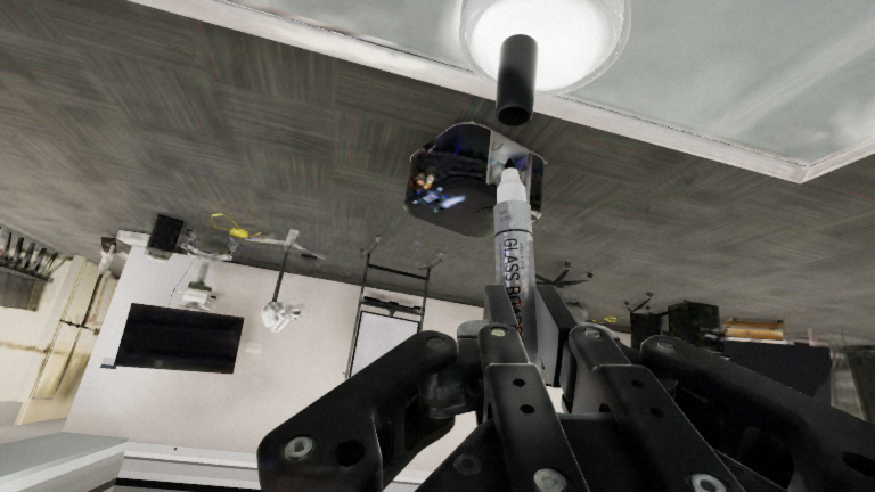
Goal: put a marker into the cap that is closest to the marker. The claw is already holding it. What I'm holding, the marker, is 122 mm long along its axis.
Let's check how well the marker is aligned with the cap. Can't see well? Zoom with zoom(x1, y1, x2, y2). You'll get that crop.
zoom(430, 90, 590, 250)
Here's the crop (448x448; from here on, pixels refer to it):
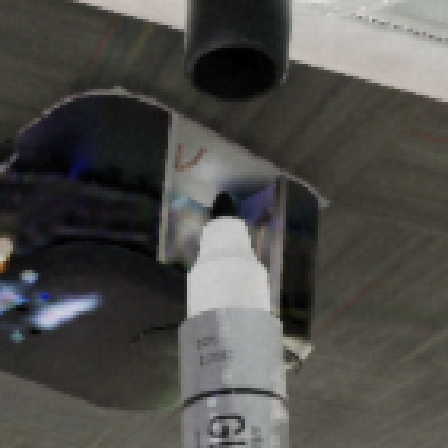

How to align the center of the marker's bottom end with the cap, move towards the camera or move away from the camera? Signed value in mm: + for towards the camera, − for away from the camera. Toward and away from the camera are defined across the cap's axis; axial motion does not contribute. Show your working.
Leading end at (222, 192), cap at (234, 73)
Gap along the axis ≈ 15.7 mm
Pushed straight in, it lands at (229, 109)
Its miss has a component of 36.4 px away from the camera
Scale that way ≈ 3.75 px/mm
Offset = 36.4 / 3.75 = 9.7 mm
Answer: 9.7
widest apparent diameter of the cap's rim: 86 px
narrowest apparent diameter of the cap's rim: 52 px
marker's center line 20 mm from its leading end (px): (228, 304)
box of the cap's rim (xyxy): [192, 46, 277, 98]
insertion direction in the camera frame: [0.12, -0.94, 0.32]
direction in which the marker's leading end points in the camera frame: [0.01, -0.94, 0.34]
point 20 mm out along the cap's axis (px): (225, 183)
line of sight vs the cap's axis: 54°
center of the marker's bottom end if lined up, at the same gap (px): (227, 159)
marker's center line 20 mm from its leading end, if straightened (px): (213, 304)
